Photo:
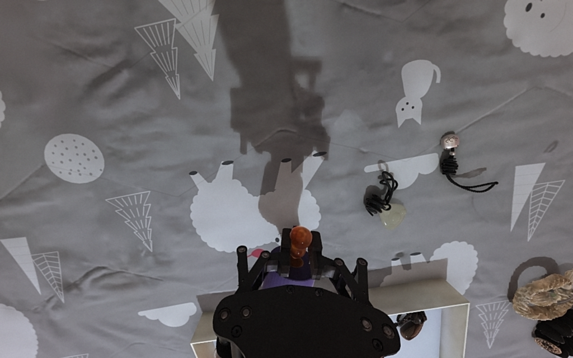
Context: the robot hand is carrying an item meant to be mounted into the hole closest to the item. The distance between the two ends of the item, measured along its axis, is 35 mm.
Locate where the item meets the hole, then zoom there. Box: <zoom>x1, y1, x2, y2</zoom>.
<zoom>250, 200, 350, 300</zoom>
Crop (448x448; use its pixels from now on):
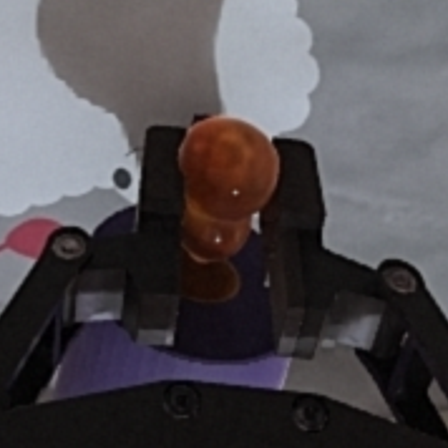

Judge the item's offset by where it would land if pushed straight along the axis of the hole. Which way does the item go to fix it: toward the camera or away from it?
Toward the camera, 2.5 mm.

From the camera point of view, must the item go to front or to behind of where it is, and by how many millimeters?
To front, 2.5 mm

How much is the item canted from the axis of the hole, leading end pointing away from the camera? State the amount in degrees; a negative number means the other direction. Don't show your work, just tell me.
19.7

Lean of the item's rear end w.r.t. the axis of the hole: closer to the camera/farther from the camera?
closer

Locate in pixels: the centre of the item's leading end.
[201, 255]

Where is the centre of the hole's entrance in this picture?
[195, 271]

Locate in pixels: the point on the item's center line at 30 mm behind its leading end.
[230, 156]

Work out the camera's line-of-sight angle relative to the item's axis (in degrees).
34.0°

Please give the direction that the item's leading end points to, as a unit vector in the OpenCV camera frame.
[-0.14, 0.82, 0.55]

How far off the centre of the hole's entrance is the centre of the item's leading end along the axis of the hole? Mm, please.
1.9 mm

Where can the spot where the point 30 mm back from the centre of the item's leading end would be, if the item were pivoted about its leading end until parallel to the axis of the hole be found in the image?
[236, 120]

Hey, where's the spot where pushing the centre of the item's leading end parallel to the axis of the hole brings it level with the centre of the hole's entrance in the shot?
[199, 263]
